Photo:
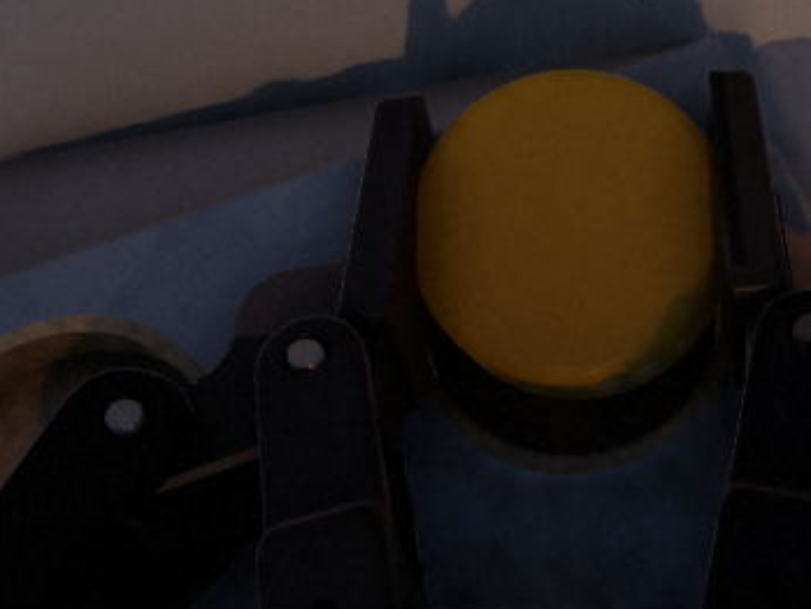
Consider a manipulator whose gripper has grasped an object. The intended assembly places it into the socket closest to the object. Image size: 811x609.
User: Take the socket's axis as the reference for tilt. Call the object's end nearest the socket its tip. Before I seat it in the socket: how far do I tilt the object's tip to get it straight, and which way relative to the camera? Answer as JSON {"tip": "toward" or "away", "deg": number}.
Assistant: {"tip": "toward", "deg": 5}

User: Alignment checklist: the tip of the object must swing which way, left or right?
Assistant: left

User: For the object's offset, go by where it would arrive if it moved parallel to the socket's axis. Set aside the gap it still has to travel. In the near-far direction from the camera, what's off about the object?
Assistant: It's too far from the camera.

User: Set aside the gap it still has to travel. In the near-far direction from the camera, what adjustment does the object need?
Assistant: Move it nearer the camera.

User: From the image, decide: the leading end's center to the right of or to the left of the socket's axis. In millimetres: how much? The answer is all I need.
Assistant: Right, 2 mm

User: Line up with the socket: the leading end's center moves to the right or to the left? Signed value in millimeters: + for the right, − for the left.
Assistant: -2
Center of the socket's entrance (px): [570, 299]
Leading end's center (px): [578, 247]
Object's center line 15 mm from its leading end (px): [568, 218]
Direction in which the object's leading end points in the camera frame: [0.08, 0.39, 0.92]
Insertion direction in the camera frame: [0.01, 0.48, 0.88]
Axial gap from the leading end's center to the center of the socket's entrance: 5 mm
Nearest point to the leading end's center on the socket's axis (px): [569, 288]
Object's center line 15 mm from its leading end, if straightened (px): [576, 207]
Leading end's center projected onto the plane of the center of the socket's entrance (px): [579, 259]
